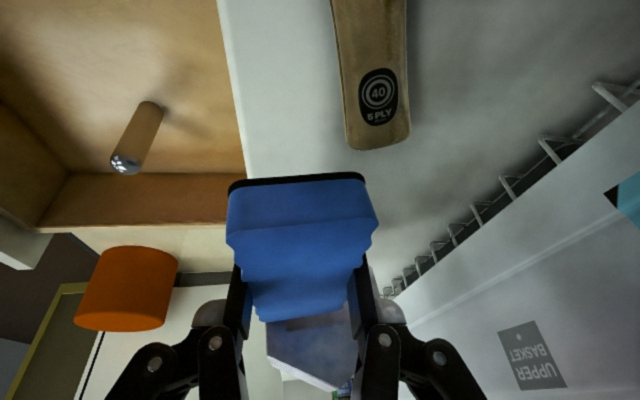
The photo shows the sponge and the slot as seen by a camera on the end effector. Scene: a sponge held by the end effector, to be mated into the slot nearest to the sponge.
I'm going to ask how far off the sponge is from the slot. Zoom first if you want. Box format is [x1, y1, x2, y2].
[190, 150, 440, 400]
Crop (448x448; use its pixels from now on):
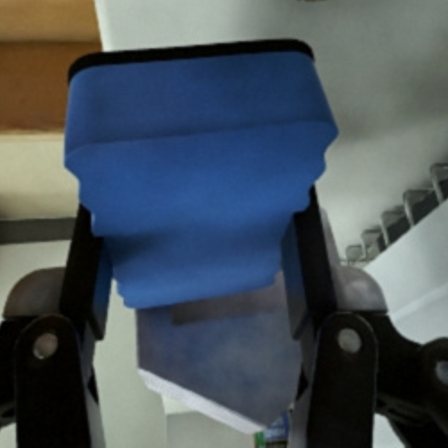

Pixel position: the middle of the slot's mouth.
(242, 281)

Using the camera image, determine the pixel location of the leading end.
(198, 269)

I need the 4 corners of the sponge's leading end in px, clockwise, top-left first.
(133, 249), (254, 232), (266, 289), (136, 310)

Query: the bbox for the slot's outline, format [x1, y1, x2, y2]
[166, 241, 320, 326]

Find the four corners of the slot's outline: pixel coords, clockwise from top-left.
(166, 261), (305, 241), (320, 302), (171, 326)

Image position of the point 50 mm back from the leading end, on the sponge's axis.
(199, 210)

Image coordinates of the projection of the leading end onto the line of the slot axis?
(242, 280)

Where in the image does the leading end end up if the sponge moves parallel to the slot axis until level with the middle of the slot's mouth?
(198, 270)

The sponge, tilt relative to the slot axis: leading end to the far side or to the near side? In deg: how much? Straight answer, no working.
near side, 1 degree

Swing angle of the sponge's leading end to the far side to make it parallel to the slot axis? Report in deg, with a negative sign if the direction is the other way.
1

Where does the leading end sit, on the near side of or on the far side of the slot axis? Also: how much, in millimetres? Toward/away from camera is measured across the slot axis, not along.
far side, 0.5 mm

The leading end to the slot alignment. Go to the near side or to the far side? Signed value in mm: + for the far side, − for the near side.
-0.5

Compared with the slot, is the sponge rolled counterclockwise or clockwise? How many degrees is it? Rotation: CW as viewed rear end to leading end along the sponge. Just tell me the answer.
0 degrees
